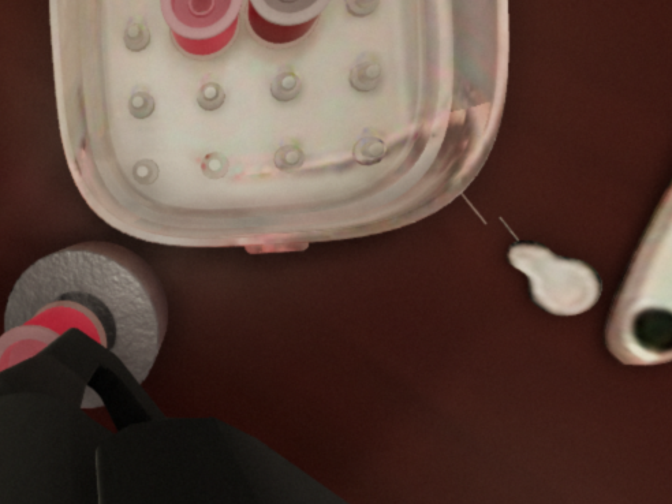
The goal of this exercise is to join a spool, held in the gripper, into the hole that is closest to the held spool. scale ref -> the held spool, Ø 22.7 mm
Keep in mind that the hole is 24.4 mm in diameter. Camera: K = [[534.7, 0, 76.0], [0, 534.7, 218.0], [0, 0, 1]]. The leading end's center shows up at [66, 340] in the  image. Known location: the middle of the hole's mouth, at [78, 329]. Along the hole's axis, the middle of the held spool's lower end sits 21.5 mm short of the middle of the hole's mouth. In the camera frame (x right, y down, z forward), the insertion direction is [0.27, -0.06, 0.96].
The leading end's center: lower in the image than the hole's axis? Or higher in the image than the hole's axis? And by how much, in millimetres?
Higher, 2.8 mm

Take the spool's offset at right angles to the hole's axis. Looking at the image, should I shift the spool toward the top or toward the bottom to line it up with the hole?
Shift it toward the bottom of the image.

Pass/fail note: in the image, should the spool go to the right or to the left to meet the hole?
To the left

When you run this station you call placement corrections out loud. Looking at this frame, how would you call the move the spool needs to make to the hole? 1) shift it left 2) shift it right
1

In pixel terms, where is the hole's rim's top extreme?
[78, 291]

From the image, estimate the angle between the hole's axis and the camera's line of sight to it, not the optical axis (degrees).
21 degrees

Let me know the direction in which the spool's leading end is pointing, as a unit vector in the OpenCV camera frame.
[0.27, -0.06, 0.96]

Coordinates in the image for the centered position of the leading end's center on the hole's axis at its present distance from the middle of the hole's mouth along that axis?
[57, 350]

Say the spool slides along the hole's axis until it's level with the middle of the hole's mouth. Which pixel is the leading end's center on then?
[86, 321]

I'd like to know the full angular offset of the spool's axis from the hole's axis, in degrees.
0 degrees
